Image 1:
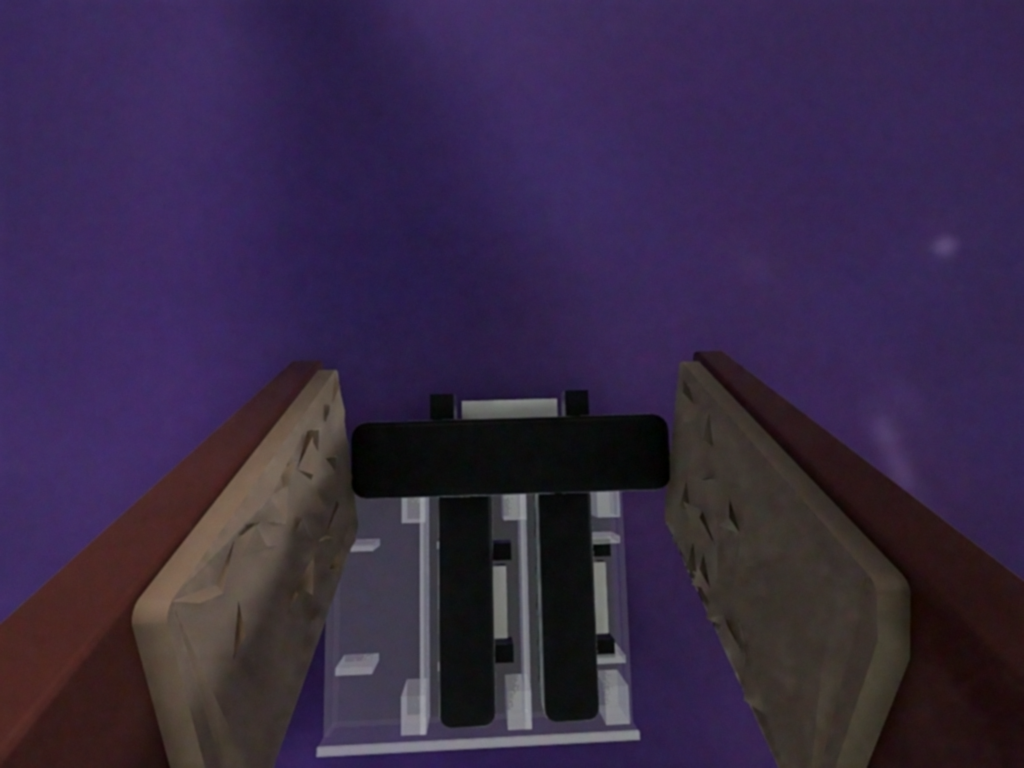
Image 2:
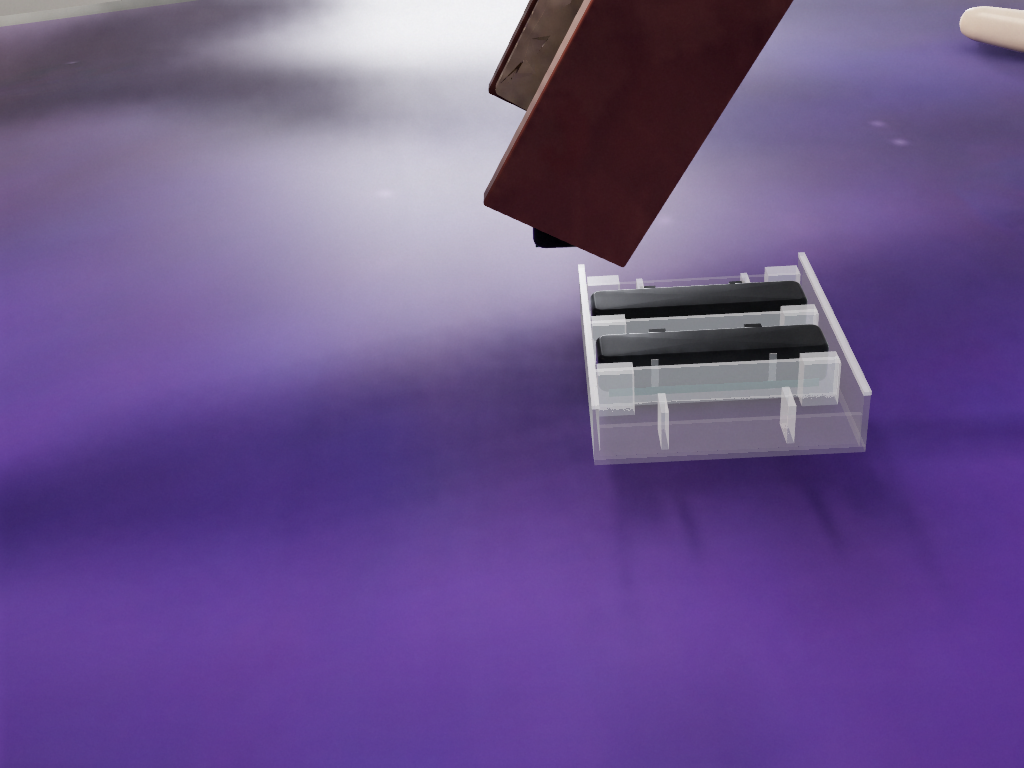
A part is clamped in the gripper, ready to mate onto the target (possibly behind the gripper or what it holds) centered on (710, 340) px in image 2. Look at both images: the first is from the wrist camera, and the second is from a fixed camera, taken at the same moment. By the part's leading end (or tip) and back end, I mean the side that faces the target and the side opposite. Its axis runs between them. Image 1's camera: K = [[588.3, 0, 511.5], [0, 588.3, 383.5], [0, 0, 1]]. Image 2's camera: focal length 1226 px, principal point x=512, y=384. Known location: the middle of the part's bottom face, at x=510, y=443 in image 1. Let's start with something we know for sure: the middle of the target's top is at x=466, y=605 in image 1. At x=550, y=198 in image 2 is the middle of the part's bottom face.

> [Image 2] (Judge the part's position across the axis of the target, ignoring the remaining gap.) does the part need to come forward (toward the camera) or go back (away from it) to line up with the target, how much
forward, 5 mm

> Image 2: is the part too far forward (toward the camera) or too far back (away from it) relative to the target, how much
too far back, 5 mm

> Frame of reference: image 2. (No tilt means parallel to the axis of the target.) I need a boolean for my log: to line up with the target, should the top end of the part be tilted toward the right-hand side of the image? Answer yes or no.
no

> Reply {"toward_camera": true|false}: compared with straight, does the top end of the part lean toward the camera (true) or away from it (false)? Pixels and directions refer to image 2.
{"toward_camera": true}

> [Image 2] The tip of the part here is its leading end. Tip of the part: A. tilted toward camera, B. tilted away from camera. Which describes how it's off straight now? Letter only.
B

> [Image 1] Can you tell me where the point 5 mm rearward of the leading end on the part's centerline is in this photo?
x=510, y=443

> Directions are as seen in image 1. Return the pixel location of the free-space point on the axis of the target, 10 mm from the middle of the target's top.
x=465, y=621

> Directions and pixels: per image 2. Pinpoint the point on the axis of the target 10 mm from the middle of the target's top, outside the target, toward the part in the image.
x=711, y=288

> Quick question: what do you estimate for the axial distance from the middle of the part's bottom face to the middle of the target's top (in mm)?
25 mm

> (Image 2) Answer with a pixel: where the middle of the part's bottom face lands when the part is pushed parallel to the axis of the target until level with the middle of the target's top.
x=557, y=330

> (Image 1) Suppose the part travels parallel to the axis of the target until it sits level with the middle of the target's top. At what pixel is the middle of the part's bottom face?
x=502, y=448

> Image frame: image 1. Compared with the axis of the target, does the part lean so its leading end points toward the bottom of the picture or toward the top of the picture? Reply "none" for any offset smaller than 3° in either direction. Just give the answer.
none

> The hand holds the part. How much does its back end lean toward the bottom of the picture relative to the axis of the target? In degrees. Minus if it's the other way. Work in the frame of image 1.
2
